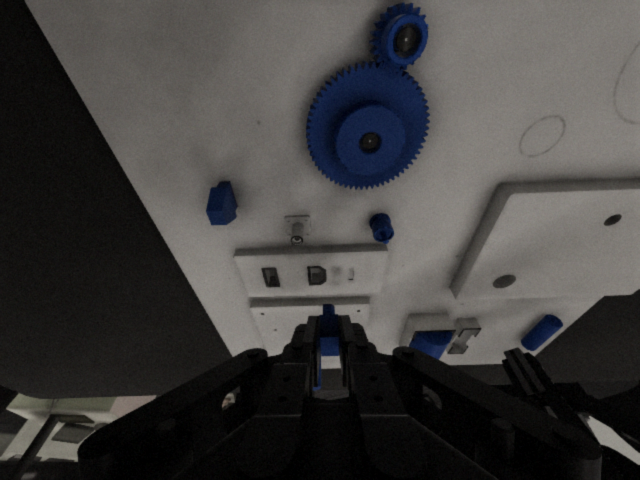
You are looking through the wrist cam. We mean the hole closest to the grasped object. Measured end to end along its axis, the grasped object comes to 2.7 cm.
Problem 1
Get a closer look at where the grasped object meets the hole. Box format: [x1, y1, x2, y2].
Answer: [260, 230, 380, 350]
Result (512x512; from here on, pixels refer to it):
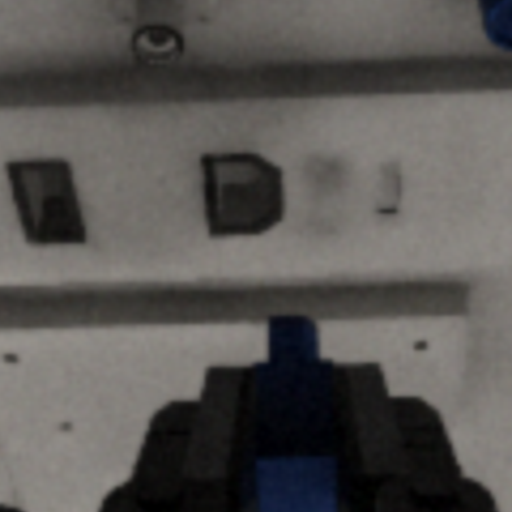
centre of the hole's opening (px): (243, 196)
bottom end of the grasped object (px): (294, 348)
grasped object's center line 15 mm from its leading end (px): (296, 428)
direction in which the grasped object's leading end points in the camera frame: [0.01, -0.59, 0.81]
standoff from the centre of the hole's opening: 33.4 mm
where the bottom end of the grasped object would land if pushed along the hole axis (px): (287, 194)
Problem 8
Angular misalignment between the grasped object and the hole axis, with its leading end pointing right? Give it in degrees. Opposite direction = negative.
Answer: 1
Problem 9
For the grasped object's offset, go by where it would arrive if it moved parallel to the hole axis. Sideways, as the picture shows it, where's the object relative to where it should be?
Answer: Too far right
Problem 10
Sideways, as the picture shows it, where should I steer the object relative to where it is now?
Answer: Further left
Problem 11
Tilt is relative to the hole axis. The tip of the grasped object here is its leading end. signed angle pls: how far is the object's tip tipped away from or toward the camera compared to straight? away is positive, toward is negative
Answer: +4°
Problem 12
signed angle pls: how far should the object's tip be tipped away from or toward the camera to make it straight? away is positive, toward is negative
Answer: -4°
